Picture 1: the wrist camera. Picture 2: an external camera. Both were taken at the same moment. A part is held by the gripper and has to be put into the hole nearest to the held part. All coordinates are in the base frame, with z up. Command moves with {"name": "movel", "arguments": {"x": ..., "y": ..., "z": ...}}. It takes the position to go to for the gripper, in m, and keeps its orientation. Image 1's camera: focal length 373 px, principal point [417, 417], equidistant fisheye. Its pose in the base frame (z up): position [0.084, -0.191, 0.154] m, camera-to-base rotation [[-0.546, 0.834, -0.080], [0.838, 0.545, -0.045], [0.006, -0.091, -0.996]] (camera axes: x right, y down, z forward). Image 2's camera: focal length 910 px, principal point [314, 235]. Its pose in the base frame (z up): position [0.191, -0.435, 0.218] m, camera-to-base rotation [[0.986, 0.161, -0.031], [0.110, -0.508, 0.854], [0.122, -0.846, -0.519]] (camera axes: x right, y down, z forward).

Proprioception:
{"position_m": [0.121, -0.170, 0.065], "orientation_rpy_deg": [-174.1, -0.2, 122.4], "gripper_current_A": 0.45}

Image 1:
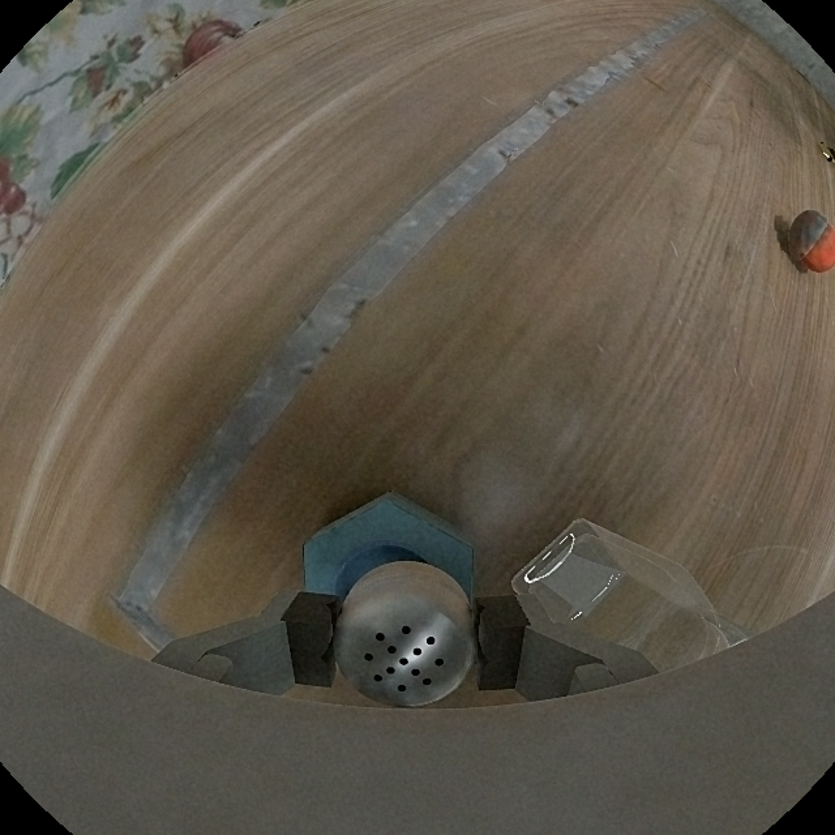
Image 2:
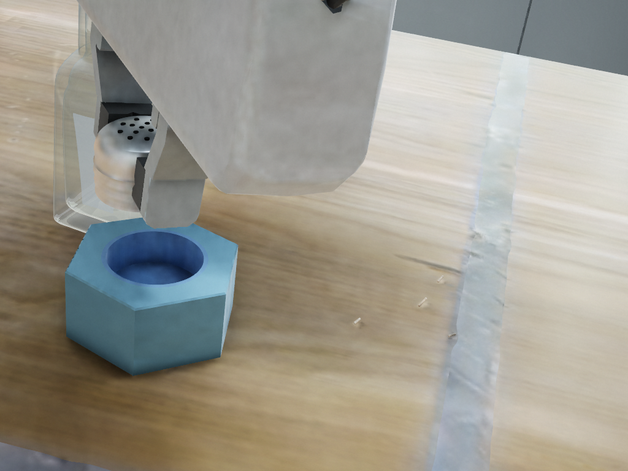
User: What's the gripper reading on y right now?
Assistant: -0.170 m

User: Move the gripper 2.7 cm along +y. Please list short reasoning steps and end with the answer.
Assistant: Now at [0.121, -0.170, 0.065]
Move by [0.000, 0.027, 0.000]
x: 0.121 + 0.000 = 0.121
y: -0.170 + 0.027 = -0.143
z: 0.065 + 0.000 = 0.065
=> {"name": "movel", "arguments": {"x": 0.121, "y": -0.143, "z": 0.065}}

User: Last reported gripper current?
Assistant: 0.45 A
